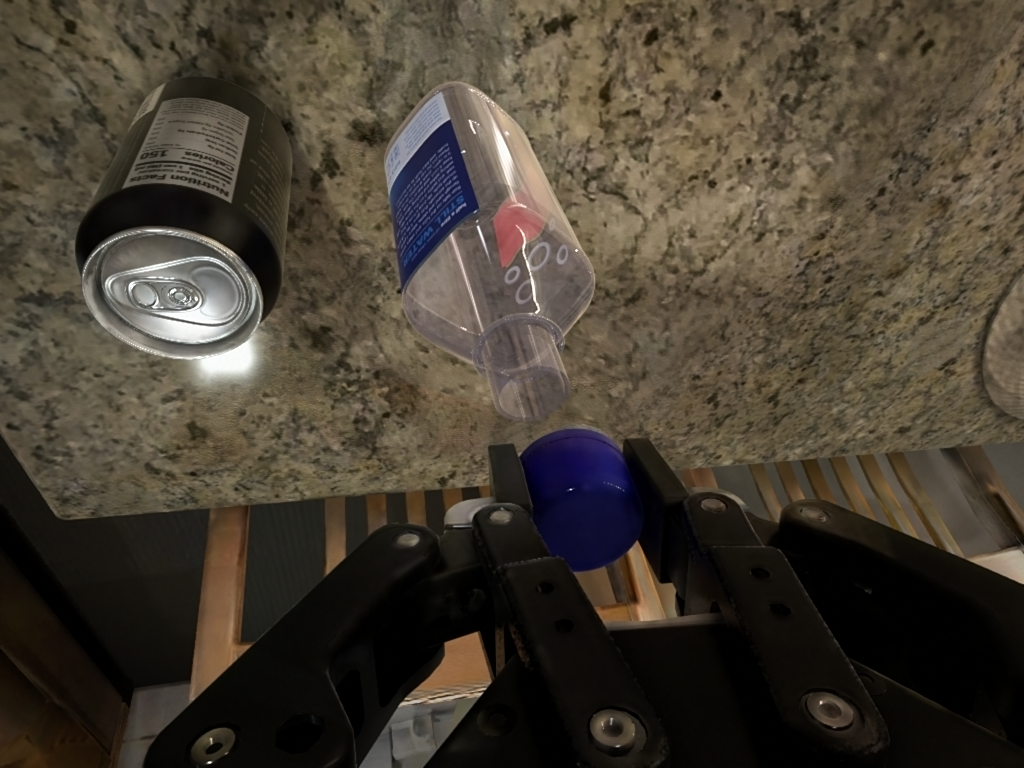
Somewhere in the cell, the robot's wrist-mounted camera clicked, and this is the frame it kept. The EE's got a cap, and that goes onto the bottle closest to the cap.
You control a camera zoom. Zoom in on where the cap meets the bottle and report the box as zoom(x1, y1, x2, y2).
zoom(330, 240, 700, 610)
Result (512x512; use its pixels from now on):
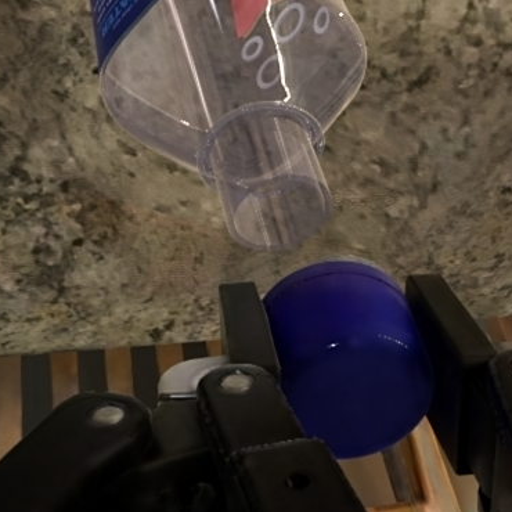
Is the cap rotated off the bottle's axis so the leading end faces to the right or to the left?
right
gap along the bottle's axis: 38 mm
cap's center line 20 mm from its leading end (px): (350, 397)
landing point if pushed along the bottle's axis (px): (286, 191)
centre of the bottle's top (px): (279, 214)
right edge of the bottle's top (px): (332, 197)
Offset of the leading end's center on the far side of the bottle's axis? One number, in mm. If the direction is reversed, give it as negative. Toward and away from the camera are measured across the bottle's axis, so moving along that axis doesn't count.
-7
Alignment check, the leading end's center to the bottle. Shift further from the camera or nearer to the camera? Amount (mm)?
further, 7 mm
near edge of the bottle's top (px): (267, 178)
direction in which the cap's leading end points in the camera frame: [-0.10, -0.50, 0.86]
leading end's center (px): (330, 325)
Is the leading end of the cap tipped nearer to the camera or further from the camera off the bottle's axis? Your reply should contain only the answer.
further
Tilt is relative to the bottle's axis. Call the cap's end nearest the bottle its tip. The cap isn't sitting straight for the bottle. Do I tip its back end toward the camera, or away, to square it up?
Away
